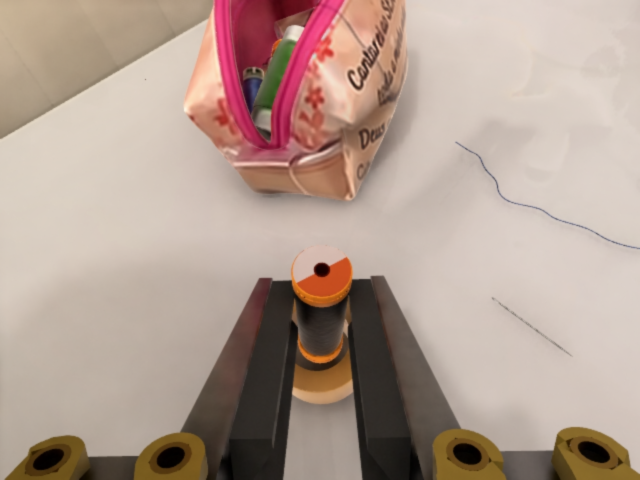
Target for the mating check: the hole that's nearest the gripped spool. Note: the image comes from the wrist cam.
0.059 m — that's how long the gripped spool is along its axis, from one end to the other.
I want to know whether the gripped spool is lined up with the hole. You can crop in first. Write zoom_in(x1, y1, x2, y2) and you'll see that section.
zoom_in(230, 210, 440, 420)
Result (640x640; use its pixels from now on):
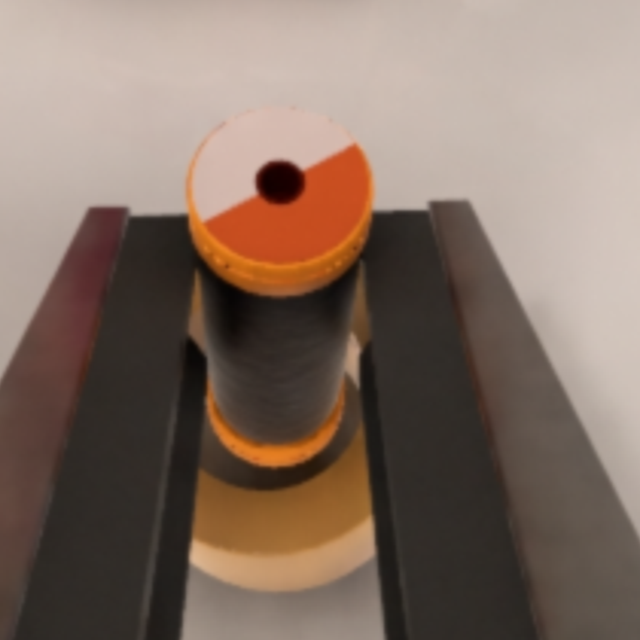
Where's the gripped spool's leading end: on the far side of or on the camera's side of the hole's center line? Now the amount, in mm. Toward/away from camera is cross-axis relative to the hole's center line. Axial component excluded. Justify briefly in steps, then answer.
Lower end at (275, 401), hole at (263, 383)
Gap along the axis ≈ 2.7 mm
Pushed straight in, it lands at (277, 407)
Its miss has a component of 27.1 px towards the camera
Scale that way ≈ 7.23 px/mm
Offset = 27.1 / 7.23 = 3.7 mm
So: camera's side, 3.7 mm
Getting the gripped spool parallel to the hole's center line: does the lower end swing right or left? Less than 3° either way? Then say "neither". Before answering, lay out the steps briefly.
Lower end at (275, 401)
50 mm back along its center line: (279, 224)
If it were straight, that would be at (231, 233)
The difference has a component of 48.2 px right
At about 10.15 px/mm, that's 48.2 / 10.15 = 4.7 mm
Its upper end leans asin(4.7 / 50) = 5° that way, so its lower end points left
So: right
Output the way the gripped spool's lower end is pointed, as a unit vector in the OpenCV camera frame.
[-0.01, 0.55, 0.84]
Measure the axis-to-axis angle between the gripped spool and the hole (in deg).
5°
